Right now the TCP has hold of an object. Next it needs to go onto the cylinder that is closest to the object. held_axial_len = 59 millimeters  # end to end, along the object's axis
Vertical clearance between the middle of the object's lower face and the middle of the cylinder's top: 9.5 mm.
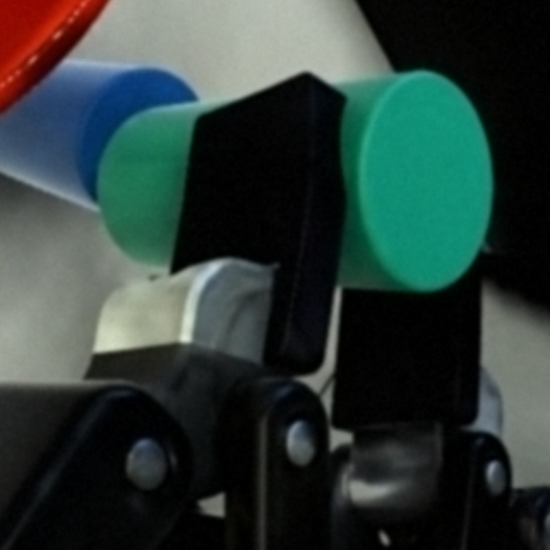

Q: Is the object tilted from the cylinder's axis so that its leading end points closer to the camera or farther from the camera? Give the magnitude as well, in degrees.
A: closer, 1 degree
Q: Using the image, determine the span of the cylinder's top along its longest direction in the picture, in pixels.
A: 156 px
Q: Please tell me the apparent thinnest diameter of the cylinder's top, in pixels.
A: 130 px
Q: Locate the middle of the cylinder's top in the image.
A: [147, 146]
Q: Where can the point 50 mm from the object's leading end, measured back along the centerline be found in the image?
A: [382, 184]
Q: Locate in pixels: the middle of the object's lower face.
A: [165, 189]
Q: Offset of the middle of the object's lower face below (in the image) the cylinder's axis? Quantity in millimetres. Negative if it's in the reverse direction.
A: 6.8
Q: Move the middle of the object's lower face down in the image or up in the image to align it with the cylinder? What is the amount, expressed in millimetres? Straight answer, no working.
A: up, 6.8 mm
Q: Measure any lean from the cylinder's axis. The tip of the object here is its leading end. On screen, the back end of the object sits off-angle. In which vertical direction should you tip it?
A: Down
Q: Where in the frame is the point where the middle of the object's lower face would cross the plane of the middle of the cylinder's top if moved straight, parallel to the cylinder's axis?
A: [137, 180]
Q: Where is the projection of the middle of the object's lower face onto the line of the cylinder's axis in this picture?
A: [175, 152]
